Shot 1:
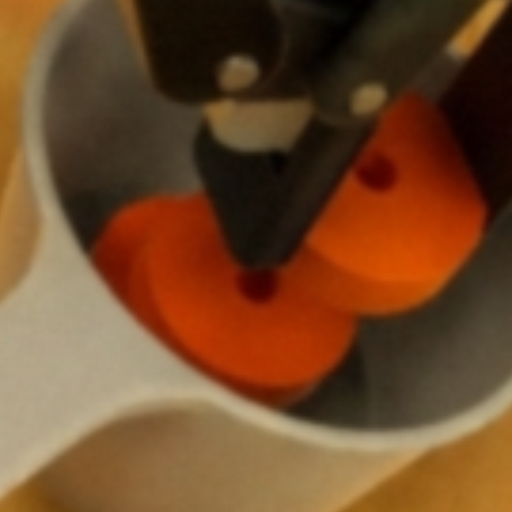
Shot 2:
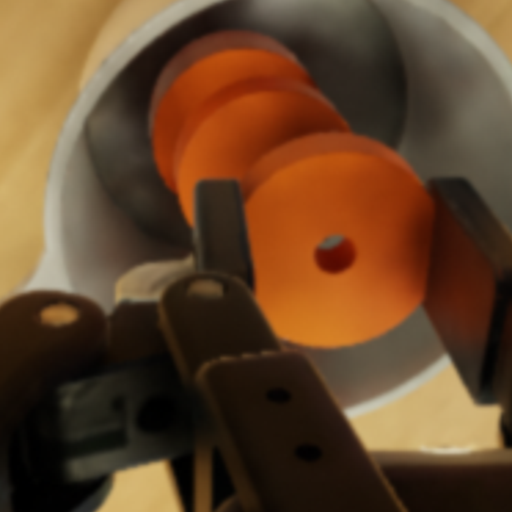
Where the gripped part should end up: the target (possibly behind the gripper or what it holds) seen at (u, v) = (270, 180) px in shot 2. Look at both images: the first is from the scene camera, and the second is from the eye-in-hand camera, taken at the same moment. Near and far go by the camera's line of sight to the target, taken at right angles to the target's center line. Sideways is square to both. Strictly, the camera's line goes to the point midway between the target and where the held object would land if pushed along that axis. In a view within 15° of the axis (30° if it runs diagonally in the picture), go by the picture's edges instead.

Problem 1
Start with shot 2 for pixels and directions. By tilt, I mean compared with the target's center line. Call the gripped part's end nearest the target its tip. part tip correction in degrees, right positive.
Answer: -3

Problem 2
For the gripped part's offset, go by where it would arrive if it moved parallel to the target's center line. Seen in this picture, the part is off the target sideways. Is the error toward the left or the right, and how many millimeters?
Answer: Toward the right, 5 mm

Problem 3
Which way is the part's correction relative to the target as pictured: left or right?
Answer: Left

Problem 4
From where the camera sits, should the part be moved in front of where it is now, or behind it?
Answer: in front

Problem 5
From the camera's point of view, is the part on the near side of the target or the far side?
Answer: The far side.
